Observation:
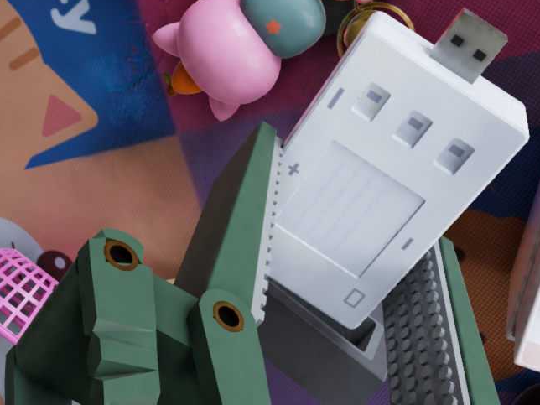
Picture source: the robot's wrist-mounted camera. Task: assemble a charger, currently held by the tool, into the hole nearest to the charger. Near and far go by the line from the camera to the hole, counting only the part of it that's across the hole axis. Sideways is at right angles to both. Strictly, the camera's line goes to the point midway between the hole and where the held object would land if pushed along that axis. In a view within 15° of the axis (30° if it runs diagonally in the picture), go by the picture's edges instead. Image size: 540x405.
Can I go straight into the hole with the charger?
Not yet. Tilt the charger's rear end 5° away from the camera, pivoting on its leading end. Roll it 9° clockwise, as seen from its rear end. Move the charger 0.9 cm right and 2.4 cm away from the camera. Then guide it straight in.
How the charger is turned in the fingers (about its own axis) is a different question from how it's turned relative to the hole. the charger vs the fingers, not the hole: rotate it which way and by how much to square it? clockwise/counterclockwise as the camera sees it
counterclockwise, 11°
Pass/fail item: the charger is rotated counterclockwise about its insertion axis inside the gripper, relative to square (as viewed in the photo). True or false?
False
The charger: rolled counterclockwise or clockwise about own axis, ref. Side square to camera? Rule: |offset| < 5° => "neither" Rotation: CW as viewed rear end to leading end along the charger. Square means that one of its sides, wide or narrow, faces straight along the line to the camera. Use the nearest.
counterclockwise
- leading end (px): (292, 270)
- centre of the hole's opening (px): (312, 293)
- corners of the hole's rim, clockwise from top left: (266, 238), (377, 323), (364, 353), (245, 261)
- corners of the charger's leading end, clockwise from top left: (236, 212), (361, 294), (352, 333), (217, 244)
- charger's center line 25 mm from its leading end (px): (340, 210)
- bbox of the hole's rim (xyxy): [245, 238, 377, 353]
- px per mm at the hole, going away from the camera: 1.6
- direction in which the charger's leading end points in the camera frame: [-0.47, 0.72, 0.51]
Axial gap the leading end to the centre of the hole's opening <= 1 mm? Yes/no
no
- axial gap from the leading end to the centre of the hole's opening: 1.6 cm
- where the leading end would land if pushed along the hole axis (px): (264, 307)
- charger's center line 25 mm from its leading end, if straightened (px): (340, 206)
